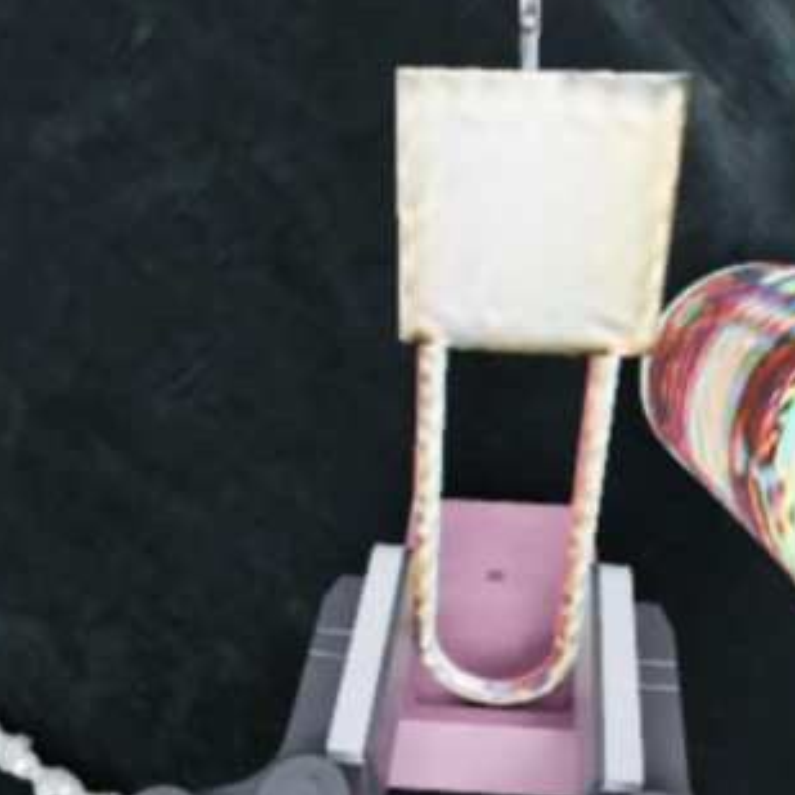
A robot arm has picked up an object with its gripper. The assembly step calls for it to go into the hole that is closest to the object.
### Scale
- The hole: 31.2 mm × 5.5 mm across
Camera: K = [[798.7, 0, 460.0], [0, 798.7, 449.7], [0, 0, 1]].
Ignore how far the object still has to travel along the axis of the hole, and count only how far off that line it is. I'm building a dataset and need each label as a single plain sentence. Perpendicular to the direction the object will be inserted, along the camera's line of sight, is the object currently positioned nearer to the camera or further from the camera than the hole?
It is positioned nearer to the camera.

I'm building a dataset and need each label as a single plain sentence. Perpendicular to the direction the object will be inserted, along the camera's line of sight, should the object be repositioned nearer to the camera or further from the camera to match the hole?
It should be repositioned further from the camera.

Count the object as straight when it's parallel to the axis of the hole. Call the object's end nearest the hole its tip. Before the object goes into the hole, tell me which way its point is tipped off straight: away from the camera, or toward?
Toward

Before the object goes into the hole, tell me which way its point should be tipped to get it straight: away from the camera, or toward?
Away

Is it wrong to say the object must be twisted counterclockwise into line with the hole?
No

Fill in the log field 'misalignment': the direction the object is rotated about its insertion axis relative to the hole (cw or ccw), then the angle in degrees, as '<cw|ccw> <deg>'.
cw 4
